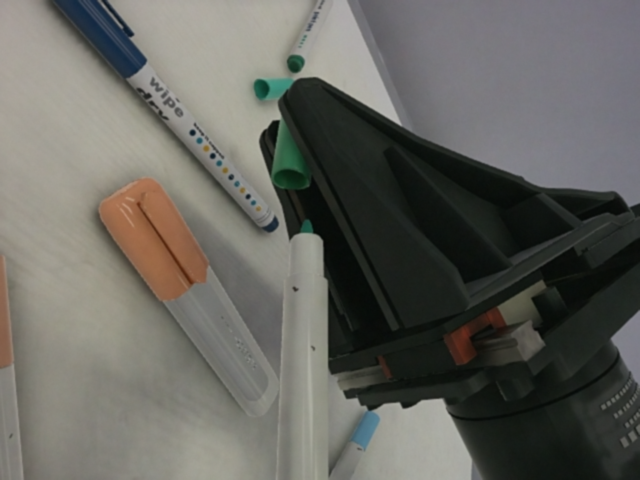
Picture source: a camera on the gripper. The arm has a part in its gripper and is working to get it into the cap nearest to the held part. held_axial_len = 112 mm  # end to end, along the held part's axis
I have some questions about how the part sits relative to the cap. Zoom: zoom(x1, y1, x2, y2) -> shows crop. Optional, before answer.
zoom(170, 100, 430, 360)
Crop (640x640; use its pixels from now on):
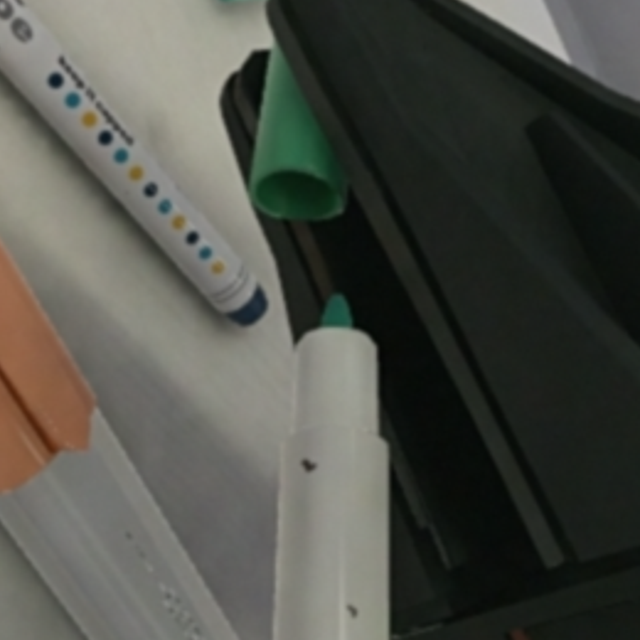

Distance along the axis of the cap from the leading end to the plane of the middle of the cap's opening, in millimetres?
12 mm

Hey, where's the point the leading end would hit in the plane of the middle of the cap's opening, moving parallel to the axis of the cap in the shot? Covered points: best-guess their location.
(346,209)

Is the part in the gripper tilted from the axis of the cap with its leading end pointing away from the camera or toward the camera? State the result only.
Toward

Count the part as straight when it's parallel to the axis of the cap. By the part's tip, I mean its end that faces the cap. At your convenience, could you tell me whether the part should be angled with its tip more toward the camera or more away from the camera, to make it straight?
Away

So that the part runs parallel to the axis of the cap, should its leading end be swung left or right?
Right

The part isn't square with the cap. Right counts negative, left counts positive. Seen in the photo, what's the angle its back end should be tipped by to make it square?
5°

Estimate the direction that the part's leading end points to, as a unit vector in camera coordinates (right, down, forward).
[0.00, -0.91, 0.41]

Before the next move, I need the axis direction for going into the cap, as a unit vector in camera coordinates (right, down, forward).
[0.08, -0.89, 0.45]

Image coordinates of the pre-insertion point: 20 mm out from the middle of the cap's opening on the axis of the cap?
(276,340)

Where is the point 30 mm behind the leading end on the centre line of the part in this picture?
(332,546)

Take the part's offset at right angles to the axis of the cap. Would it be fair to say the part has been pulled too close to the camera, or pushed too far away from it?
pushed

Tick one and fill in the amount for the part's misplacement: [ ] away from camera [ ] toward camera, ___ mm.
Away from camera, 1 mm

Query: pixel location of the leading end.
(337,295)

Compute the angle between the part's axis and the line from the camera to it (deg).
63°
